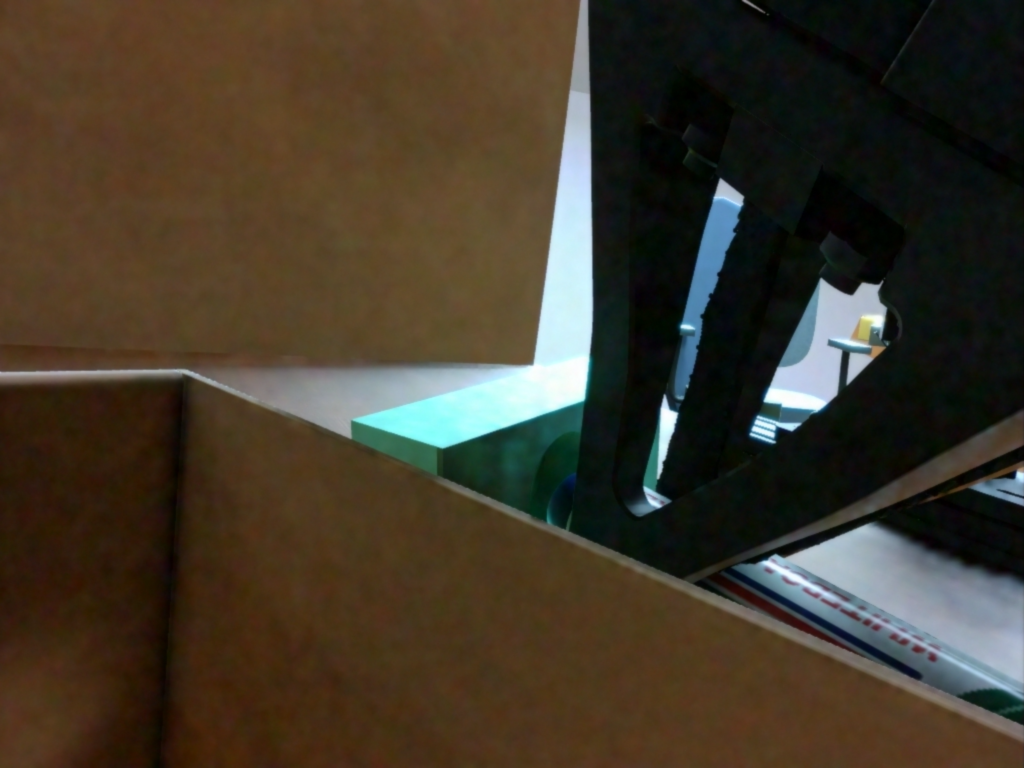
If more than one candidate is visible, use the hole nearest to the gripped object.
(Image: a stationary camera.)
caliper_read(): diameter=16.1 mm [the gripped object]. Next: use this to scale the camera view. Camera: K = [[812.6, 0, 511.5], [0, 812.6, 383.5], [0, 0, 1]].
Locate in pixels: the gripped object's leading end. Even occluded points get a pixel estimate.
[570, 502]
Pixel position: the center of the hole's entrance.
[565, 485]
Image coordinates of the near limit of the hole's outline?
[534, 475]
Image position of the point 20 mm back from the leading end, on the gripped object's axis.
[657, 553]
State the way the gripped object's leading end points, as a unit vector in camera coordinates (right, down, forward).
[-0.60, -0.27, 0.75]
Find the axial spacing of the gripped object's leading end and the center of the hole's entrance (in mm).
1
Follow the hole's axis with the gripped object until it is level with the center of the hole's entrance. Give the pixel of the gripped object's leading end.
[563, 500]
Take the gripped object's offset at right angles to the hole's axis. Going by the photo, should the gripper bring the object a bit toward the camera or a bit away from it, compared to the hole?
A bit toward the camera, 1 mm.
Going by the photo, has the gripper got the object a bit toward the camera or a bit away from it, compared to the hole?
A bit away from the camera, 1 mm.
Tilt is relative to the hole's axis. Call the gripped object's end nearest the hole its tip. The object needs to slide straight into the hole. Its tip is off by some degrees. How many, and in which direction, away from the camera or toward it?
9 degrees, away from the camera.
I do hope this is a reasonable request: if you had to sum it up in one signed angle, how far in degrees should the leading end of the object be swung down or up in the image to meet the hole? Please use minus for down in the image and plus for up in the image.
-9°
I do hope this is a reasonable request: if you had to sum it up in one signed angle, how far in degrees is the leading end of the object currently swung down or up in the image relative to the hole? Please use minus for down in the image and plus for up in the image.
+9°
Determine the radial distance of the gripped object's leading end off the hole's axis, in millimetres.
3
